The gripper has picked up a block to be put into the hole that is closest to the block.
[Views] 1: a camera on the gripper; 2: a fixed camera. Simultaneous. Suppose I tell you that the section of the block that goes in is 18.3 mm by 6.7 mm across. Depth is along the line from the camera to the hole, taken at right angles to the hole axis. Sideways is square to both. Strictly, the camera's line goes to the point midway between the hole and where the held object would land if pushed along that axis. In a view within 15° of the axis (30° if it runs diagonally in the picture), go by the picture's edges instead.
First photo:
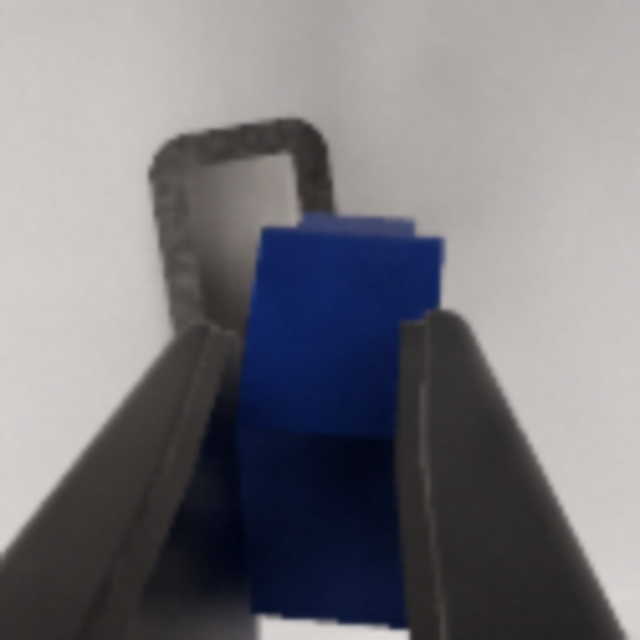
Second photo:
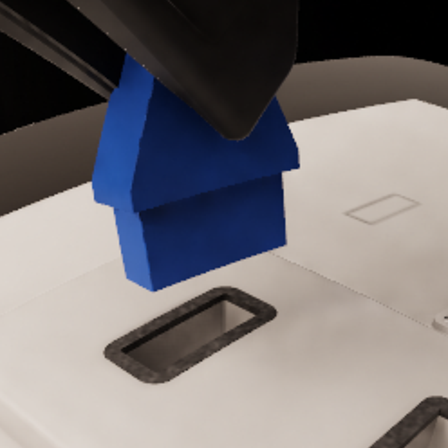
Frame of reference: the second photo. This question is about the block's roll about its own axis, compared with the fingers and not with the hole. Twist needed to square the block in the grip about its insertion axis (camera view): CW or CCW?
CCW
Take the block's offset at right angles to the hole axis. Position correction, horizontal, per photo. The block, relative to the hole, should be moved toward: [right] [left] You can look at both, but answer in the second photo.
Left
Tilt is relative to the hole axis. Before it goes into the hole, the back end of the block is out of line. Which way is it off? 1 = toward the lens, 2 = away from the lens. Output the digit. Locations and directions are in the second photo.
2
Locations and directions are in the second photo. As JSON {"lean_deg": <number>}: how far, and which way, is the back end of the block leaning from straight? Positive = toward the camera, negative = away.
{"lean_deg": -8}
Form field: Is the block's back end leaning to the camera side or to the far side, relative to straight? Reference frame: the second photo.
The back end leans 8° to the far side.
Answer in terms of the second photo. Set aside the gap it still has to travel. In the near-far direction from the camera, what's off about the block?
It's too near the camera.
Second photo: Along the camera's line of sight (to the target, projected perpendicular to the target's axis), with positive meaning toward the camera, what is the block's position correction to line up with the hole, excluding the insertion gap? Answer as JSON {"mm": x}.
{"mm": -3.9}
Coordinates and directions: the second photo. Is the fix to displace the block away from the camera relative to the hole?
Yes
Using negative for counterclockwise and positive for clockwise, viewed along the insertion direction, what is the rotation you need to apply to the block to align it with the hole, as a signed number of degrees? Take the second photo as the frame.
-11°
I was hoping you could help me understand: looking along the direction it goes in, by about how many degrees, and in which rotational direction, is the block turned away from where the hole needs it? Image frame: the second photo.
11° clockwise
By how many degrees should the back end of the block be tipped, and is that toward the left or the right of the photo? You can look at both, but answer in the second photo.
7°, toward the right.
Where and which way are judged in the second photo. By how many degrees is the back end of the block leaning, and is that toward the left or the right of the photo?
7°, toward the left.
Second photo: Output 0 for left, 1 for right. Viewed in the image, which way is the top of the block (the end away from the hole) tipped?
0
